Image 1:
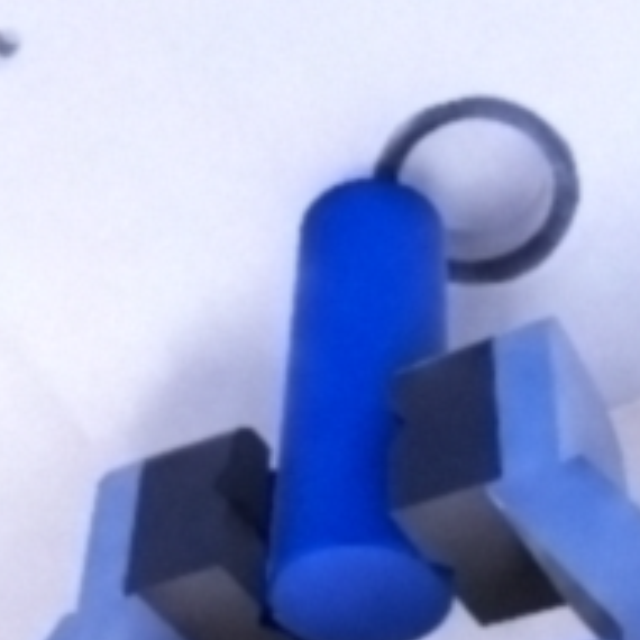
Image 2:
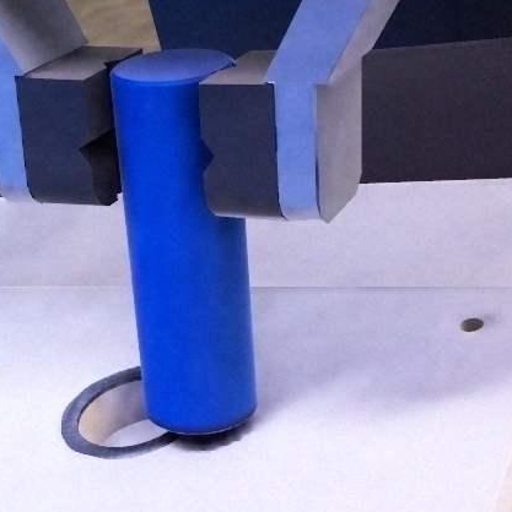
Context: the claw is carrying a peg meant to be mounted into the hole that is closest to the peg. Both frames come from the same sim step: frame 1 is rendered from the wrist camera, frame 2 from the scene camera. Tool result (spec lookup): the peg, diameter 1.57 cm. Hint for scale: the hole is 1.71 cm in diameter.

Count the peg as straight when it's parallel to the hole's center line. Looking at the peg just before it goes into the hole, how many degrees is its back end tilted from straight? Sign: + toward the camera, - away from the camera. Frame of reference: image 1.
-11°

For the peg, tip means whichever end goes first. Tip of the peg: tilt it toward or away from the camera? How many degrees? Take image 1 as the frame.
Away, 11°

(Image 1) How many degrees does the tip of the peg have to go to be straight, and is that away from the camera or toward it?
11°, away from the camera

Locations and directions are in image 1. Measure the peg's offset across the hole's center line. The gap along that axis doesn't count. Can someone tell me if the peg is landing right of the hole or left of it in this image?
It's landing left of it.

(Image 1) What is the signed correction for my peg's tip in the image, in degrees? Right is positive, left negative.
-2°

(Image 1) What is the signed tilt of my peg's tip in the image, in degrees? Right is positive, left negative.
2°

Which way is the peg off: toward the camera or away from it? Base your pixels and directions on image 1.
Away from the camera, 3.4 mm.
